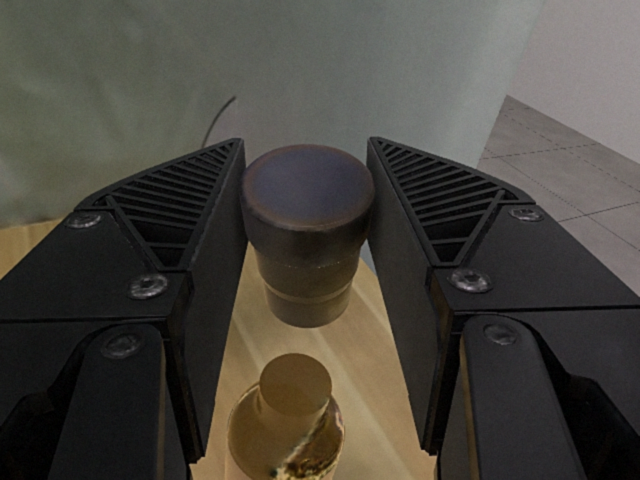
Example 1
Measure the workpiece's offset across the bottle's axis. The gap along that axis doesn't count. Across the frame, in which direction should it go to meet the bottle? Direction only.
right
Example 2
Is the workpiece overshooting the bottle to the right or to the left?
left
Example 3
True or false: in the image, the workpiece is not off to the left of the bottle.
False
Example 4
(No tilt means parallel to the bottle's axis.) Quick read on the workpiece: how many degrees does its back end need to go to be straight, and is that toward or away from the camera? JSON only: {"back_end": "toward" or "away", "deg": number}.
{"back_end": "away", "deg": 10}
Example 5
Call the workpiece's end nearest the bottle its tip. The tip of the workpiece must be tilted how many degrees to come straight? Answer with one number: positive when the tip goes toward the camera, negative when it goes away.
+10°
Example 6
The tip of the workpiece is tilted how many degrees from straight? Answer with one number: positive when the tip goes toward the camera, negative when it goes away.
-10°
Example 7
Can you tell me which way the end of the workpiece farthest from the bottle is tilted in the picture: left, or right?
Left
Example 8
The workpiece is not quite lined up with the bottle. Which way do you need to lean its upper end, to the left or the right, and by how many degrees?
To the right, 7°
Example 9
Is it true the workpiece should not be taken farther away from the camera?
Yes
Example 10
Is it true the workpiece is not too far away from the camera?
No
